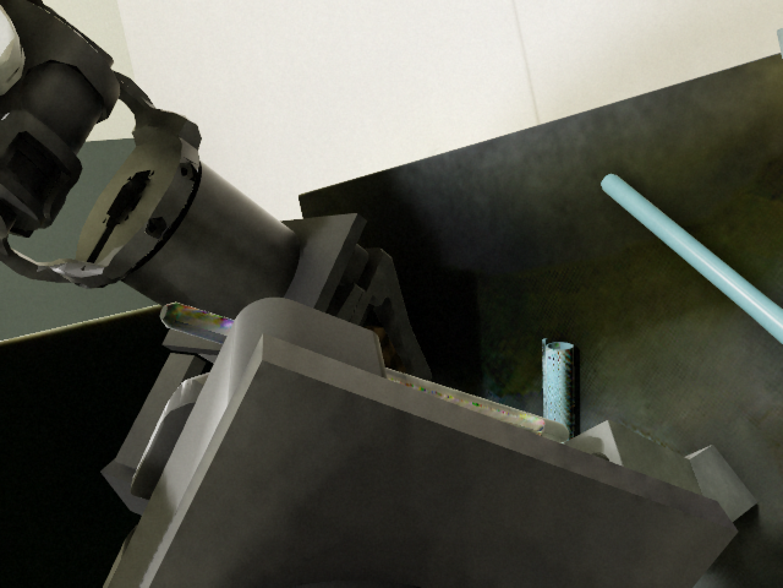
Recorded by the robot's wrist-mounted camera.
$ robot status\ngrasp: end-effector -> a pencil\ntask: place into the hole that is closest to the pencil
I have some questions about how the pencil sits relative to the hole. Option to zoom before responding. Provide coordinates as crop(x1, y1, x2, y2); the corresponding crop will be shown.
crop(490, 380, 640, 530)
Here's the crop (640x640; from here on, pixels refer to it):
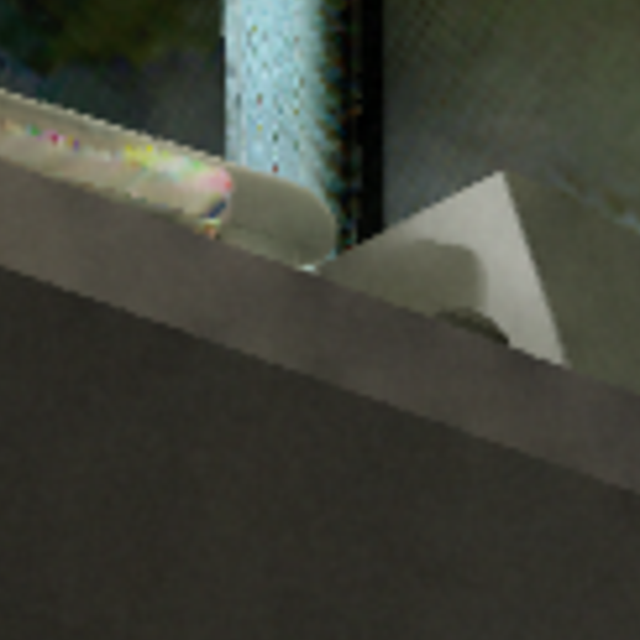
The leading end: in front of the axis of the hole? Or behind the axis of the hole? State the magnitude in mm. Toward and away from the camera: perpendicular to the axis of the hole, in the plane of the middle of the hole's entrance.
2.3 mm behind
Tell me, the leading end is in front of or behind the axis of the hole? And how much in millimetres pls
2.3 mm behind
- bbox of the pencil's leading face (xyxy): [282, 197, 343, 273]
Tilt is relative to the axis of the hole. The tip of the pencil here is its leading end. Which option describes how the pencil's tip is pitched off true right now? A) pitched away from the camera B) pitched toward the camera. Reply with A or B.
B
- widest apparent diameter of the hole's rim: 139 px
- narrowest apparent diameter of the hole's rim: 118 px
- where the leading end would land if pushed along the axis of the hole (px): (456, 299)
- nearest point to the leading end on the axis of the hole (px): (307, 315)
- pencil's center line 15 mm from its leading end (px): (172, 192)
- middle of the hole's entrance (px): (453, 376)
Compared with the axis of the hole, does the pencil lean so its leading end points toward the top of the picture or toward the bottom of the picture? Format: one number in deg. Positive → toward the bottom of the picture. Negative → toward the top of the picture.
-5
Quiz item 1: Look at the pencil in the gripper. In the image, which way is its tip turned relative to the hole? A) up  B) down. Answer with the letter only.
A
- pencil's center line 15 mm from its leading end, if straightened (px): (188, 179)
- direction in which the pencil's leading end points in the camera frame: [0.77, 0.29, 0.57]
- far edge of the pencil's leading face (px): (285, 223)
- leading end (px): (312, 235)
